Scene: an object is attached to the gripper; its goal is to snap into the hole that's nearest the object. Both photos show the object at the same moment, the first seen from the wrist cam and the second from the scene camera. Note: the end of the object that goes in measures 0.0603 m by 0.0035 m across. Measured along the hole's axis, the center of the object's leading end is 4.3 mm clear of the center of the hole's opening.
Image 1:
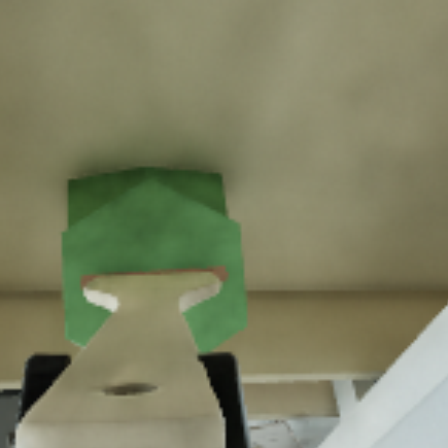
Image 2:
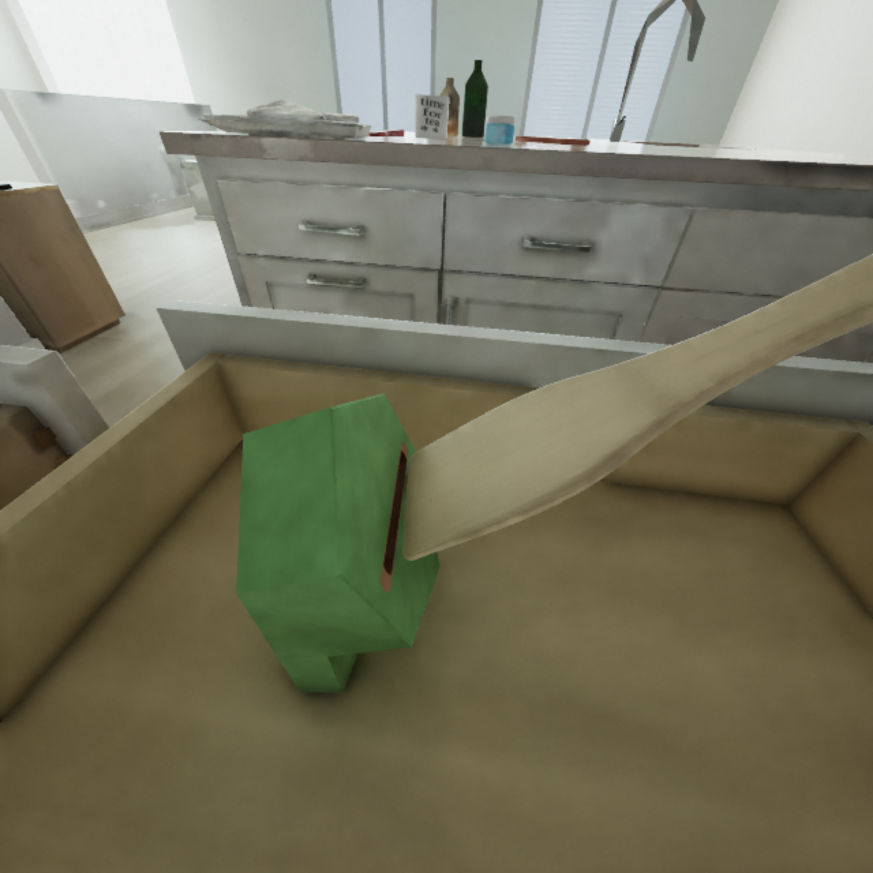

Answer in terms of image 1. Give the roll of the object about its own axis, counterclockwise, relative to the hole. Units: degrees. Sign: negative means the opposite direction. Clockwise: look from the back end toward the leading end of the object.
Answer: -1
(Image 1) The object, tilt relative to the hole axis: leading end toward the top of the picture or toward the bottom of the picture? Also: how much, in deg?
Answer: up, 12 degrees
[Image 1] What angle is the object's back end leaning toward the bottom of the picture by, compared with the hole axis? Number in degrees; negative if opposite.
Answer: 12
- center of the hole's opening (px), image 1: [154, 278]
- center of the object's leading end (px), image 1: [154, 276]
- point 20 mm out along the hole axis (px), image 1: [156, 273]
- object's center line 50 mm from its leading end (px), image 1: [152, 285]
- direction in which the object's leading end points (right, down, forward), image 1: [-0.05, 0.01, 1.00]
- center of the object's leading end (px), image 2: [406, 502]
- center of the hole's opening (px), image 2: [397, 504]
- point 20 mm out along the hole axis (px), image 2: [440, 494]
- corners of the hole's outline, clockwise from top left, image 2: [401, 449], [407, 458], [391, 577], [383, 567]
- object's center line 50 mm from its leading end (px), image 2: [511, 454]
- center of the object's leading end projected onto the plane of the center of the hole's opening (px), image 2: [397, 504]
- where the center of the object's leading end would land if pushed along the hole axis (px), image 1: [154, 277]
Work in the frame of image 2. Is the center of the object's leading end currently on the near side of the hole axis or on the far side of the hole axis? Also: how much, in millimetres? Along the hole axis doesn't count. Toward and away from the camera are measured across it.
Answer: far side, 0.4 mm
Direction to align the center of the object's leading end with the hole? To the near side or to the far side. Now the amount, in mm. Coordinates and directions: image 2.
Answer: near side, 0.4 mm
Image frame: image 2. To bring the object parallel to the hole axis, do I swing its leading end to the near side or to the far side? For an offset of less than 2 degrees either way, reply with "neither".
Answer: near side
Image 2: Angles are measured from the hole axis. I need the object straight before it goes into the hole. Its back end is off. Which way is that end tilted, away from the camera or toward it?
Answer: Toward the camera.
